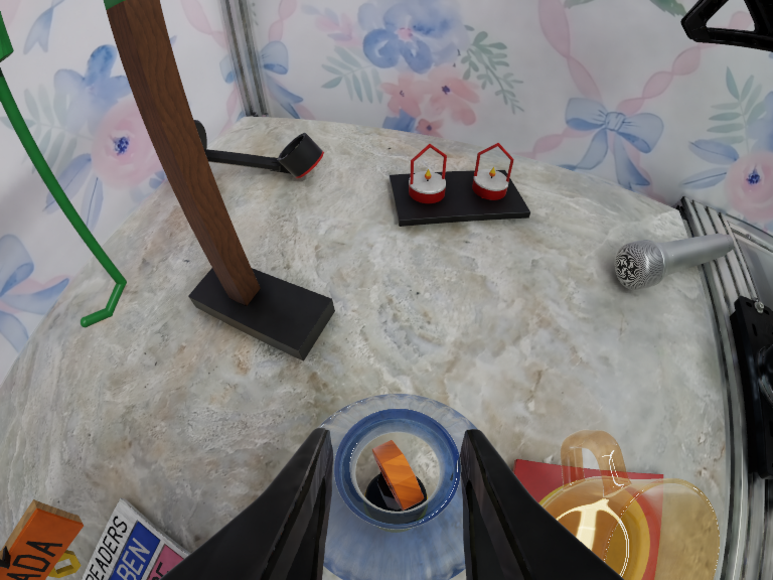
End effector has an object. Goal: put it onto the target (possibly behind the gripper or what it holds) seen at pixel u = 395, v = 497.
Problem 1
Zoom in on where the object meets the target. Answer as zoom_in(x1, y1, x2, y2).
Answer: zoom_in(230, 280, 530, 580)
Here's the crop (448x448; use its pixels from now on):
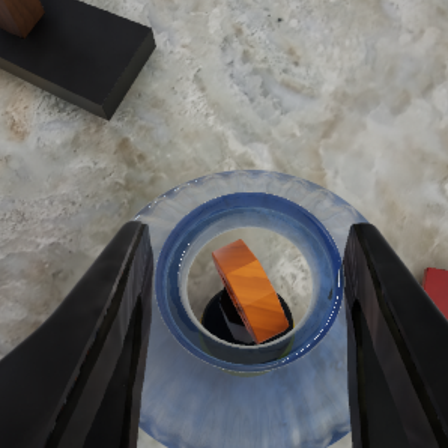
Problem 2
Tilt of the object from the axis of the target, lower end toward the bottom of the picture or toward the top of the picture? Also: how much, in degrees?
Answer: Up, 1°
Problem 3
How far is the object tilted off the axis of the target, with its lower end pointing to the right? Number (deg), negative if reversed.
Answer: 0
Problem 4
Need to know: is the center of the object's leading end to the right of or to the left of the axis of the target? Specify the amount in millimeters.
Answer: 0 mm
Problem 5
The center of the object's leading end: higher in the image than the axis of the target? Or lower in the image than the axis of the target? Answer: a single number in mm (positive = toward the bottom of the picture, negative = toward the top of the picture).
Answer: -2
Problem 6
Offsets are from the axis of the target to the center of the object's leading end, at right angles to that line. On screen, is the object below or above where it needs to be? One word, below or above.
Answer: above
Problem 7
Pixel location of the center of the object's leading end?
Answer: (248, 316)
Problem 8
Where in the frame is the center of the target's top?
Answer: (247, 325)
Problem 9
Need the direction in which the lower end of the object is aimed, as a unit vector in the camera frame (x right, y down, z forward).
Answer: [0.02, 0.60, 0.80]
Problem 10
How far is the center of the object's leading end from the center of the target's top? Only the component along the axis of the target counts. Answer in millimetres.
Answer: Unclear from nearly end-on: about 0 to 17 mm. A look from the side would help.
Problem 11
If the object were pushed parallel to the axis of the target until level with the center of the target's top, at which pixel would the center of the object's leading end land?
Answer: (248, 318)
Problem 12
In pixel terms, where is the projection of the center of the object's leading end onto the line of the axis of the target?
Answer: (247, 323)
